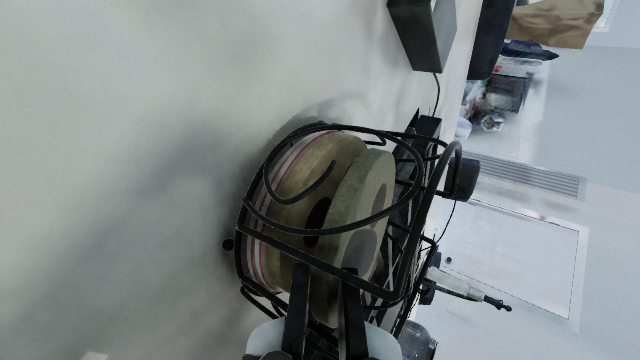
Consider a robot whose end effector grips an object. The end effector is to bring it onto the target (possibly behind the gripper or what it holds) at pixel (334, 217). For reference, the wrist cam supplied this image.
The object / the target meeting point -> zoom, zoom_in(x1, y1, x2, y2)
zoom_in(190, 60, 470, 340)
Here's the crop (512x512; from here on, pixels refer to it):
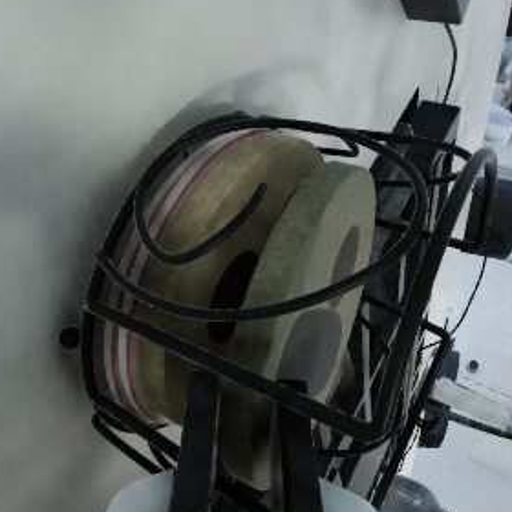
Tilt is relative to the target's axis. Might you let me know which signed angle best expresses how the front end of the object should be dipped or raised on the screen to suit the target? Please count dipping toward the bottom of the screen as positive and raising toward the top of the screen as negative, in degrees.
-4°
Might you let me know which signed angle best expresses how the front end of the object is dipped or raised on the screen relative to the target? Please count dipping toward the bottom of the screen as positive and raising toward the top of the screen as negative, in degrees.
+4°
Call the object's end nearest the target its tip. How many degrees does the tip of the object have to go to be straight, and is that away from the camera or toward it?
3°, away from the camera
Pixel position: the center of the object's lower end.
[297, 315]
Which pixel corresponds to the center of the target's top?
[264, 287]
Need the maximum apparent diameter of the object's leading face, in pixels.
331 px
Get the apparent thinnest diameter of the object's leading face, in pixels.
89 px
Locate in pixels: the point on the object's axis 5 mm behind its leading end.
[312, 320]
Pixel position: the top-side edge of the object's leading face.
[345, 170]
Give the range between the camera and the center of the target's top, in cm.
17.1 cm
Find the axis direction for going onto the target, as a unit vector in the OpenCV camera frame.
[-0.83, -0.30, 0.47]
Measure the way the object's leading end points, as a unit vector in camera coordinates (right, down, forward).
[-0.88, -0.25, 0.41]
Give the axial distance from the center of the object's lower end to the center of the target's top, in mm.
13.8 mm
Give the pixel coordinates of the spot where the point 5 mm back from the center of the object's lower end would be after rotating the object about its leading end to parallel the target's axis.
[311, 321]
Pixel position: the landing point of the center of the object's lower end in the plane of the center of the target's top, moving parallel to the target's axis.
[259, 299]
